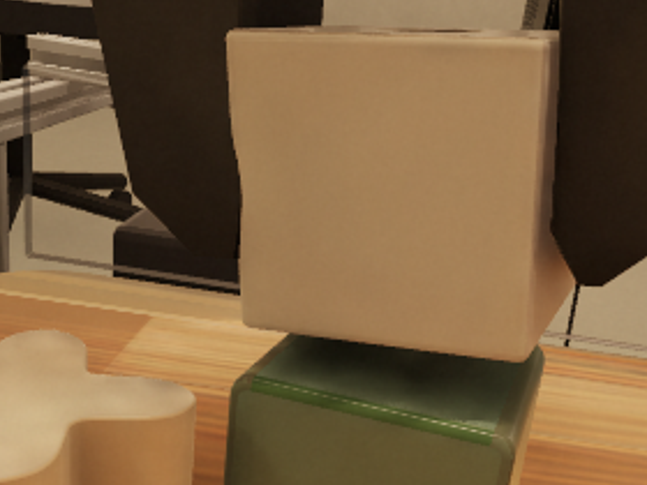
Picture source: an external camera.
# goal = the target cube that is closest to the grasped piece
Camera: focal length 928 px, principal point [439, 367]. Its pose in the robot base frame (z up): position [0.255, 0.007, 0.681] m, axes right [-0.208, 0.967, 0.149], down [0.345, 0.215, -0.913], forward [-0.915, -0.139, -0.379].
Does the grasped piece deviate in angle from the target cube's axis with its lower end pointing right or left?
right
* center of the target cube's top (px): [405, 356]
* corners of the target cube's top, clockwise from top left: [229, 375], [324, 293], [547, 341], [515, 441]
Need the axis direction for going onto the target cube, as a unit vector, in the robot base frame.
[0.00, 0.00, -1.00]
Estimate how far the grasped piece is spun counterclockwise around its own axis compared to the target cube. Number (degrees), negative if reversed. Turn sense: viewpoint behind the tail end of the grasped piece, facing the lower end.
-6
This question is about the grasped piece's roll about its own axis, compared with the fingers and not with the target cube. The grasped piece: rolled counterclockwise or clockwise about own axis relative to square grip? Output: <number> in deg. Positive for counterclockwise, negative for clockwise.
-6
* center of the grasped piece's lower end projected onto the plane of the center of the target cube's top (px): [416, 347]
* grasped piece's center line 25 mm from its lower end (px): [425, 73]
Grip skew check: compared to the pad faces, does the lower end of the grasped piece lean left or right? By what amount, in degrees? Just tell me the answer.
0°
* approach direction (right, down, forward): [-0.15, 0.91, 0.38]
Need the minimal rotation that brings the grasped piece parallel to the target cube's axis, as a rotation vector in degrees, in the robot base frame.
[-8, 0, 0]
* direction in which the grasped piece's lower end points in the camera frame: [-0.02, 0.93, 0.36]
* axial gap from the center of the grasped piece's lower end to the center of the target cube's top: 5.1 mm
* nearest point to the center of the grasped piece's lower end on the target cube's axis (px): [412, 313]
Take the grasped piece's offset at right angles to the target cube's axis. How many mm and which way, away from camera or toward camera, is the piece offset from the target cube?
3.2 mm away from the camera.
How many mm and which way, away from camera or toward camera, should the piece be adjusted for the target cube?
3.2 mm toward the camera.
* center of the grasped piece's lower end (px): [422, 305]
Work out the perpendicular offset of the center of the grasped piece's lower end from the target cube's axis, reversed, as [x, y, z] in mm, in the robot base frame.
[3.4, -0.4, 0.0]
